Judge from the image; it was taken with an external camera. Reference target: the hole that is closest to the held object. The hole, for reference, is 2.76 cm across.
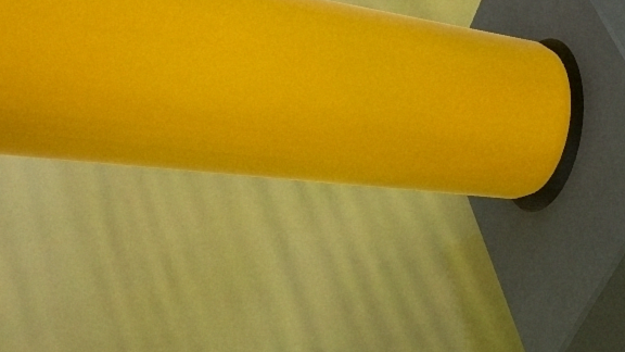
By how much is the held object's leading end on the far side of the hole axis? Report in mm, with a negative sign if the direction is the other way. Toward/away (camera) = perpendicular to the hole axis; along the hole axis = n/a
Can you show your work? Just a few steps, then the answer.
Leading end at [536, 122], hole at [538, 125]
Gap along the axis ≈ 1.7 mm
Pushed straight in, it lands at [546, 123]
Its miss has a component of 7.4 px closer to the camera
Scale that way ≈ 2.99 px/mm
Offset = 7.4 / 2.99 = 2.5 mm
So: -2.5

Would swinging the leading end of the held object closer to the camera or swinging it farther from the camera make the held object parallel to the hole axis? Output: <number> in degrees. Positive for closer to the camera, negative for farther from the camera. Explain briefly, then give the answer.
Leading end at [536, 122]
50 mm back along its center line: [227, 78]
If it were straight, that would be at [225, 83]
The difference has a component of 1.5 px closer to the camera
At about 1.55 px/mm, that's 1.5 / 1.55 = 1.0 mm
Its tail end leans asin(1.0 / 50) = 1° that way, so its leading end points farther from the camera
So: +1

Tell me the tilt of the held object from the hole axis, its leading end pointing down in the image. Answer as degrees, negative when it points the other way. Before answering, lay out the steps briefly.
Leading end at [536, 122]
50 mm back along its center line: [227, 78]
If it were straight, that would be at [225, 83]
The difference has a component of 5.6 px up in the image
At about 7.03 px/mm, that's 5.6 / 7.03 = 0.8 mm
Its tail end leans asin(0.8 / 50) = 1° that way, so its leading end points down in the image
So: +1
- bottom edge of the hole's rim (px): [526, 211]
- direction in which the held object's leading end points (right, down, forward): [0.94, 0.10, 0.33]
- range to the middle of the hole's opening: 19.5 cm
